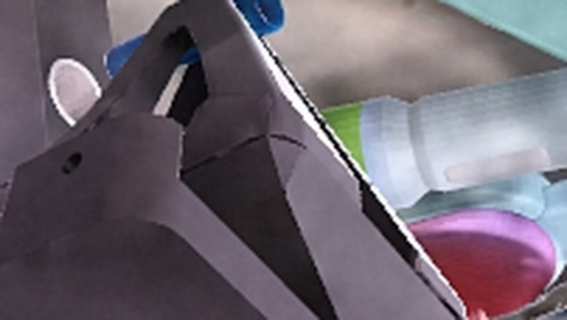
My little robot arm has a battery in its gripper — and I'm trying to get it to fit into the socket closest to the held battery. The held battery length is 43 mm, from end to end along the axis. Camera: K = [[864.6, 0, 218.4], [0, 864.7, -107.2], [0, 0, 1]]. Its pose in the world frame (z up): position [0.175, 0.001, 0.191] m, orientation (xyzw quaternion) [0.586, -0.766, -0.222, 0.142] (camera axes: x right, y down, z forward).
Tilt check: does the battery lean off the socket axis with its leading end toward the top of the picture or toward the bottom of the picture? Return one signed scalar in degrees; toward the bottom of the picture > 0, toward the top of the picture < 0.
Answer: -5.2
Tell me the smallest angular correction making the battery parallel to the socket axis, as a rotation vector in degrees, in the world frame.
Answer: [9, 3, 0]
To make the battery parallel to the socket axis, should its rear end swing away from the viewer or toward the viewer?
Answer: away
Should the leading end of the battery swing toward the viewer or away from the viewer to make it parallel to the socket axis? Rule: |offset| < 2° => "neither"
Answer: toward
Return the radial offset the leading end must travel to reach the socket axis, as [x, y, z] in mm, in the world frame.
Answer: [-1.6, -0.6, -0.5]
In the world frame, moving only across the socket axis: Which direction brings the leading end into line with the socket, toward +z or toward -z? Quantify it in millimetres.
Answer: 1 mm -z
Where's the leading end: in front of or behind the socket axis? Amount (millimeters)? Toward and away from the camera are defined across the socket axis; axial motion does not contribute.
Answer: 1 mm in front
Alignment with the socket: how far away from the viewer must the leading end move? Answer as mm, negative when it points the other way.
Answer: 1
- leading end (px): (118, 66)
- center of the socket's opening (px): (77, 94)
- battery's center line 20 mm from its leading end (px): (186, 40)
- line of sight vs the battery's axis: 52.3°
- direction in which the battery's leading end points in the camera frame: [-0.80, 0.38, 0.46]
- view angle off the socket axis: 57.0°
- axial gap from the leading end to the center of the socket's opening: 14 mm
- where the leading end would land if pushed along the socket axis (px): (72, 91)
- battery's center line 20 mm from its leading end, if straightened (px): (188, 30)
